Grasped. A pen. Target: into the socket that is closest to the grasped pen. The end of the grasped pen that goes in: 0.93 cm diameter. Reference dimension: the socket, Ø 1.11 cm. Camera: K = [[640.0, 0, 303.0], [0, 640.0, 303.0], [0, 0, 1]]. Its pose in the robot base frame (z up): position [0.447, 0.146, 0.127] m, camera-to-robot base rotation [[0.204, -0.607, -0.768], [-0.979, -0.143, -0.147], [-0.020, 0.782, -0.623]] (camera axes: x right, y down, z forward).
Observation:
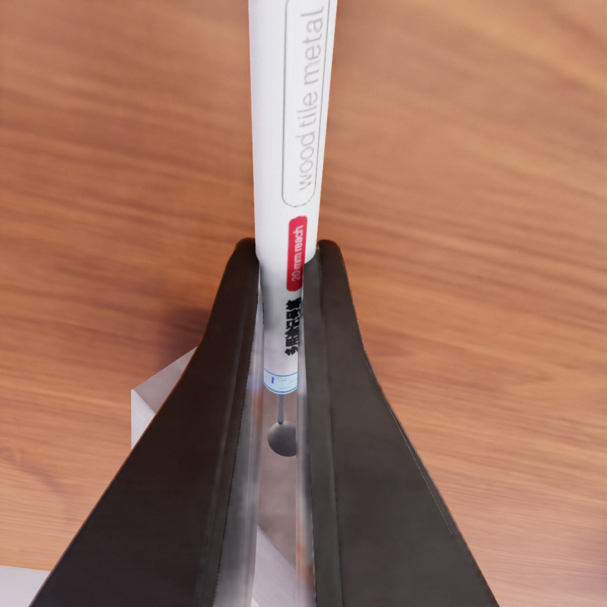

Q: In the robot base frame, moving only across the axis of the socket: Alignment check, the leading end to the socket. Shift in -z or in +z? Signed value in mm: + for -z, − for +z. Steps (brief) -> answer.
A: Move right ≈ 3.1 mm, along [0.00, -0.95, 0.30]
Move away from the camera ≈ 4.0 mm, along [0.00, -0.30, -0.95]
z: 3.1 × 0.3 + 4.0 × -0.95 = -2.9 mm
Final answer: 2.9
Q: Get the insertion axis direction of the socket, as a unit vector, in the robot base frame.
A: [-1.00, 0.00, 0.00]
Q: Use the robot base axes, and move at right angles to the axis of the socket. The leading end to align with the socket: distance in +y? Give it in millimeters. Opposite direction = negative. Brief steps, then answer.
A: Move right ≈ 3.1 mm, along [0.00, -0.95, 0.30]
Move away from the camera ≈ 4.0 mm, along [0.00, -0.30, -0.95]
y: 3.1 × -0.95 + 4.0 × -0.3 = -4.1 mm
Final answer: -4.1
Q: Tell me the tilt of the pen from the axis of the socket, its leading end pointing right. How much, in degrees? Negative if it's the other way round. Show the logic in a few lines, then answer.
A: Leading end at (280, 423)
50 mm back along its center line: (283, 309)
If it were straight, that would be at (323, 310)
The difference has a component of 36.8 px left
At about 4.9 px/mm, that's 36.8 / 4.9 = 7.5 mm
Its tail end leans asin(7.5 / 50) = 9° that way, so its leading end points right
Final answer: 9
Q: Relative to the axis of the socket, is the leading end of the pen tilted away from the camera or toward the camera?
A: Away
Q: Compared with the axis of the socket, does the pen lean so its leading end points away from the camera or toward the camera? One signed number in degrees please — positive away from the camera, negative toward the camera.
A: 4
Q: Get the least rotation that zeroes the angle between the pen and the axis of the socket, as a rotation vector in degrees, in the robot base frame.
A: [0, 1, -9]
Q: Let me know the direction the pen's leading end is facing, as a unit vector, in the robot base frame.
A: [-0.99, -0.16, -0.02]
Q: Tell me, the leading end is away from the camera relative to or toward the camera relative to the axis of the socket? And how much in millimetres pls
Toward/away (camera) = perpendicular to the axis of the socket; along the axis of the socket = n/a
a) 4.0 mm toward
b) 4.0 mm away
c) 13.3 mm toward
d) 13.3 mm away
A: a
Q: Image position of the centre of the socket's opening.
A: (286, 438)
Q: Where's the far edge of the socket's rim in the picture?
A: (292, 422)
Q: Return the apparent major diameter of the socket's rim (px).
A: 39
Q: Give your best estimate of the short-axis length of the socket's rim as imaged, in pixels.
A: 35
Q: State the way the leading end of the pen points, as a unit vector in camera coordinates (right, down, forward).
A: [-0.04, 0.61, 0.79]
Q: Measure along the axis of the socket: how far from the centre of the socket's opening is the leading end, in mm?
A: 14.1 mm
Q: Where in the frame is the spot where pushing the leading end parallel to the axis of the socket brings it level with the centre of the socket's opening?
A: (271, 446)
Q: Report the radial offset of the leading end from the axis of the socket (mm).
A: 5.1
